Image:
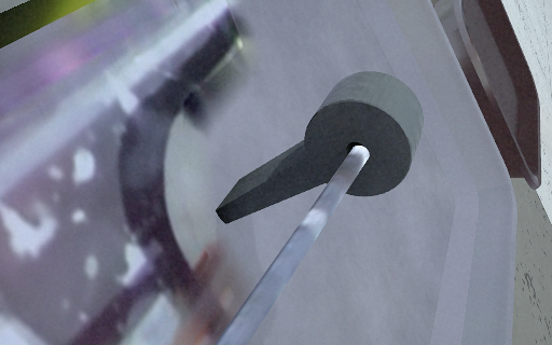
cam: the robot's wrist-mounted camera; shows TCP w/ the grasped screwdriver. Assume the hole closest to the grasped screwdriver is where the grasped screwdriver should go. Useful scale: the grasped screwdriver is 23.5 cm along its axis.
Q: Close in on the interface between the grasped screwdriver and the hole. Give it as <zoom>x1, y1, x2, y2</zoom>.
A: <zoom>280, 60, 450, 230</zoom>
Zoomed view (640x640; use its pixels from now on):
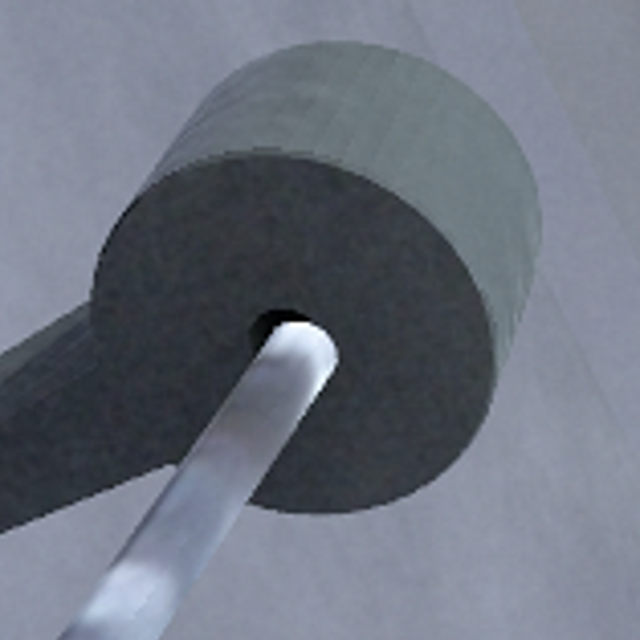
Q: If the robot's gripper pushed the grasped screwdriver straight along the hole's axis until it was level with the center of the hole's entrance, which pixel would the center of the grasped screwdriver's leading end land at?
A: (348, 262)
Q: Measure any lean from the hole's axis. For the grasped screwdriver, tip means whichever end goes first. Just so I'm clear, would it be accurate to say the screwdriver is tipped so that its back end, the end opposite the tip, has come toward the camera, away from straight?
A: No
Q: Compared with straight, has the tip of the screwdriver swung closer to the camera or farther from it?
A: closer
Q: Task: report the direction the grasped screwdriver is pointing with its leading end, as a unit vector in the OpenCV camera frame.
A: [0.45, -0.50, 0.74]
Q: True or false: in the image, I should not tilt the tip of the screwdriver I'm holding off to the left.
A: False
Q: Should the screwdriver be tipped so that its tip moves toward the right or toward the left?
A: Its tip should move toward the left.
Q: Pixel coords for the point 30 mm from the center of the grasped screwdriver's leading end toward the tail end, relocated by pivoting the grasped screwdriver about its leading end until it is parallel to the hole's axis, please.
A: (200, 561)
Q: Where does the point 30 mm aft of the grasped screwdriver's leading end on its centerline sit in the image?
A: (155, 556)
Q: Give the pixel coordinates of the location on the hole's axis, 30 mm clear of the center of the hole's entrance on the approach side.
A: (188, 534)
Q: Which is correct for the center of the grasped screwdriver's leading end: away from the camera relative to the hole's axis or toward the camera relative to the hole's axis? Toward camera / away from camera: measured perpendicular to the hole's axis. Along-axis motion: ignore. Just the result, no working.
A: Toward
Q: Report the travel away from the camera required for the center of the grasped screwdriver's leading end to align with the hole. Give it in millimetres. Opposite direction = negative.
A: 9.8
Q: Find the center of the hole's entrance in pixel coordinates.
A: (286, 343)
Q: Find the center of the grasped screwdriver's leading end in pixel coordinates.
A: (306, 347)
